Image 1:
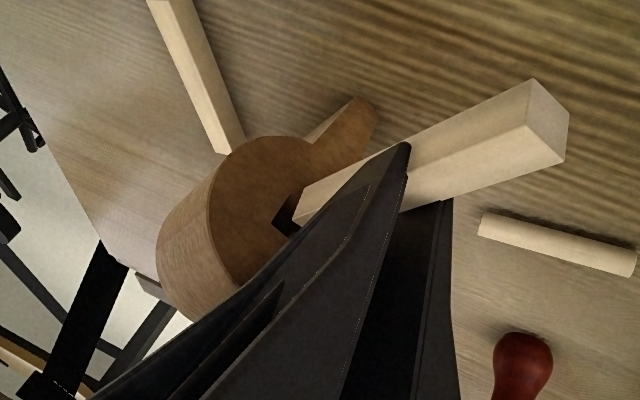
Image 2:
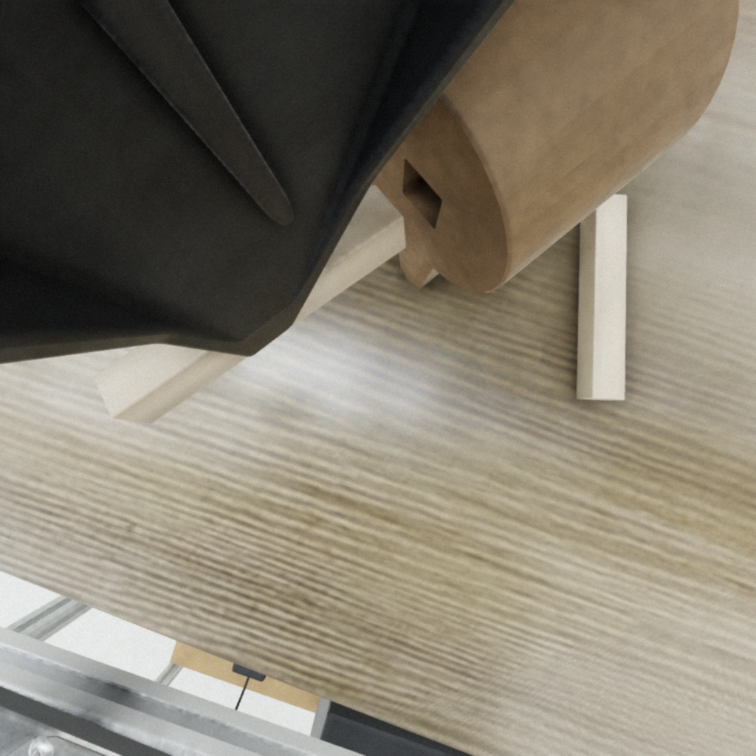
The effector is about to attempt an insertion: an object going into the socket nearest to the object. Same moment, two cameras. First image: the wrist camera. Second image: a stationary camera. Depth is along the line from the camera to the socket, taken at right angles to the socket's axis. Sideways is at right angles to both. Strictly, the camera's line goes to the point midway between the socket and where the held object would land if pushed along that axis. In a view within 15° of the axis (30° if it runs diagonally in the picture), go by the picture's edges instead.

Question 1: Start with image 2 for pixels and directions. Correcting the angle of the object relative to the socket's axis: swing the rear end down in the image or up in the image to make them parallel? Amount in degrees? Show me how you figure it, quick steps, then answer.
Leading end at [391, 217]
50 mm back along its center line: [195, 351]
If it were straight, that would be at [207, 365]
The difference has a component of 17.5 px up in the image
At about 5.08 px/mm, that's 17.5 / 5.08 = 3.4 mm
Its rear end leans asin(3.4 / 50) = 4° that way, so its leading end points down in the image
Answer: 4° down
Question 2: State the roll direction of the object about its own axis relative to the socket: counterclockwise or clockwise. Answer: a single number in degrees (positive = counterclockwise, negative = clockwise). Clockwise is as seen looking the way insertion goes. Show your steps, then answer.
Across its leading end, its midline runs from [377, 201] to [405, 233]
Matched to the socket, that would run from [377, 198] to [405, 236]
So it's rolled about 11° counterclockwise
Answer: 11
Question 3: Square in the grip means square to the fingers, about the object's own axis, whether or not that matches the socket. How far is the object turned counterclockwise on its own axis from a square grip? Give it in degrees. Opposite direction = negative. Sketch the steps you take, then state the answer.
Across its leading end, its midline runs from [377, 201] to [405, 233]
Square in the fingers, that would run from [377, 200] to [405, 234]
So it's rolled about 2° counterclockwise
Answer: 2
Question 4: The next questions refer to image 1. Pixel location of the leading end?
[312, 213]
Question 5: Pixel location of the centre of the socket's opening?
[296, 220]
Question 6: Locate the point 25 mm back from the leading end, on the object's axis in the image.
[373, 189]
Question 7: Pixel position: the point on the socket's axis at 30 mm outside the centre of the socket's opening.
[360, 185]
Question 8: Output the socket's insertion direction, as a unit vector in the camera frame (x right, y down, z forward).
[-0.52, 0.30, 0.80]
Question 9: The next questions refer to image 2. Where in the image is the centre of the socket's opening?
[420, 196]
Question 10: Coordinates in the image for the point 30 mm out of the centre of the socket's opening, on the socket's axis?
[310, 284]
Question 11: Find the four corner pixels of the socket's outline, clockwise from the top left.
[404, 157], [442, 200], [434, 229], [402, 192]
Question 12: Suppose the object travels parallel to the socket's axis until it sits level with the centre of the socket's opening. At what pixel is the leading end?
[419, 195]
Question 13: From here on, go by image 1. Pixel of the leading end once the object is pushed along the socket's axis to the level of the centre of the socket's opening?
[298, 220]
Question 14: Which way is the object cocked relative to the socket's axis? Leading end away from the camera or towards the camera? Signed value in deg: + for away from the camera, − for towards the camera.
-1
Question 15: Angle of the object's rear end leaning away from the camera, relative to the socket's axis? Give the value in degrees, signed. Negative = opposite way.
1
